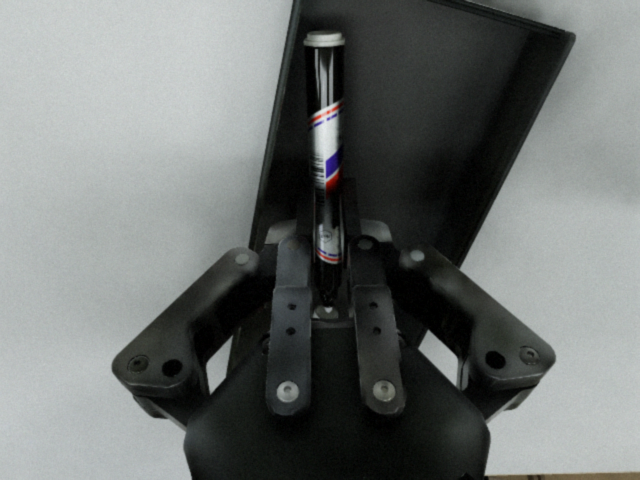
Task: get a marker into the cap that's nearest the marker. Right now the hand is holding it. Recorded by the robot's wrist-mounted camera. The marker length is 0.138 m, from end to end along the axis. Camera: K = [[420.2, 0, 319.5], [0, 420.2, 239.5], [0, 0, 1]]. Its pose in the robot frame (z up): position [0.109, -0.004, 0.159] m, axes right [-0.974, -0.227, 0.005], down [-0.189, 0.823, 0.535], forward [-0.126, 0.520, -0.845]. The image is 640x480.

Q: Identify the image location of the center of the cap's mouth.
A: [326, 312]

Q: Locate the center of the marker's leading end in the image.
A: [328, 312]

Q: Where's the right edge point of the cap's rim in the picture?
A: [336, 315]

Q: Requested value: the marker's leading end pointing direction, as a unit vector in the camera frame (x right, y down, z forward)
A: [0.02, 0.84, 0.54]

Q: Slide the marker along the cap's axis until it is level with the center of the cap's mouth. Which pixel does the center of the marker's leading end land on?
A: [326, 318]

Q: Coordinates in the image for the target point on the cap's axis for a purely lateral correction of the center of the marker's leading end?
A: [328, 305]

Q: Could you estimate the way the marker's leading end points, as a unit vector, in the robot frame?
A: [-0.25, 0.97, 0.00]

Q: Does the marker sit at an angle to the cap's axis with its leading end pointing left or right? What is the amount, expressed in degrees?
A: 14° right

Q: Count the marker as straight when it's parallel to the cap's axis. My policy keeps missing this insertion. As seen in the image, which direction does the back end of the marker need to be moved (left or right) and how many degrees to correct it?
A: Right, 14 degrees

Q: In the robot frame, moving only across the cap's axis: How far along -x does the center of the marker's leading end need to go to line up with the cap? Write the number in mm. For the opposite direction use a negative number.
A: 0.2

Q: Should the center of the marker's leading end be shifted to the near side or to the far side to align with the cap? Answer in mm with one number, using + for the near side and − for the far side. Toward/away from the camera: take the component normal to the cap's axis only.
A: -5.0

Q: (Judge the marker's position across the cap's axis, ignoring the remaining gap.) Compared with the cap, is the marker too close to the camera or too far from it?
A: Too close

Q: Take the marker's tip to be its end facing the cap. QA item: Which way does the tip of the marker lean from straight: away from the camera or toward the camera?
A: The tip leans 3° away from the camera.

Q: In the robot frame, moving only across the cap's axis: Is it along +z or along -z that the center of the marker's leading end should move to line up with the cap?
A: -z

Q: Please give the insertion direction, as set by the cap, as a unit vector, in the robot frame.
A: [0.00, 1.00, 0.00]
